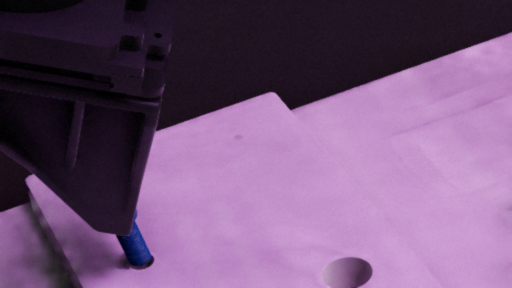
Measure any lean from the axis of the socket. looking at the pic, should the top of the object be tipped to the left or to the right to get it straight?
right

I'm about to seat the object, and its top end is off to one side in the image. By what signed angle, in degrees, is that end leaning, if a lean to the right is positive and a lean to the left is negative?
-9.7°
